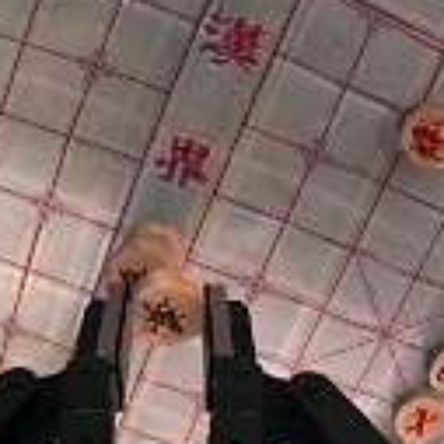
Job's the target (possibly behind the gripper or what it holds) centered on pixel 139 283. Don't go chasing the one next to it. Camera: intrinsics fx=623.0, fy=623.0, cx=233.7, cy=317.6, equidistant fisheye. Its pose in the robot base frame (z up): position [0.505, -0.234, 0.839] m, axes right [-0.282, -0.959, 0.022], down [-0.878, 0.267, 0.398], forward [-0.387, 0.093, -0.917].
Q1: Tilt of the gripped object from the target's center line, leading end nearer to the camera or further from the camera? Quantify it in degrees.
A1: Can't tell exactly from this view: probably between 35 deg nearer and 5 deg nearer. I'd look again from closer, or from another side.
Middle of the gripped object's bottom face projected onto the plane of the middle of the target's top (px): (169, 292)
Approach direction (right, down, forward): [-0.02, -0.40, 0.92]
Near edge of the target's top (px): (148, 249)

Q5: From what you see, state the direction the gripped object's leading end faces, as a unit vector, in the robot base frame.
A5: [0.24, -0.03, -0.97]

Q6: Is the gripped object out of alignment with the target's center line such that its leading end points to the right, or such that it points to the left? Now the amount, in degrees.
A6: Unclear from this view: probably between 10 deg left and 18 deg right. I'd look again from closer, or from another side.
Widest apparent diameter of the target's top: 74 px
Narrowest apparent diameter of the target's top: 68 px

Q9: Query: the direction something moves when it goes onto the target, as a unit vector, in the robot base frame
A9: [0.00, 0.00, -1.00]

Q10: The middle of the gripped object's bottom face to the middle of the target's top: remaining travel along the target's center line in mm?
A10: Can't tell exactly at this size: roughly 0 to 18 mm. A closer look would help.
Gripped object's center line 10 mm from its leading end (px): (167, 317)

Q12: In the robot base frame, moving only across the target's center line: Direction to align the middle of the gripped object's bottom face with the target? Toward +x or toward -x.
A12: +x

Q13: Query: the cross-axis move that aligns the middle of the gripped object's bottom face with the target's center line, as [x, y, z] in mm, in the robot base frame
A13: [5.9, 8.6, 0.0]
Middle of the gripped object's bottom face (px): (167, 298)
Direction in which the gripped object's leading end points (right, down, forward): [-0.06, -0.60, 0.80]
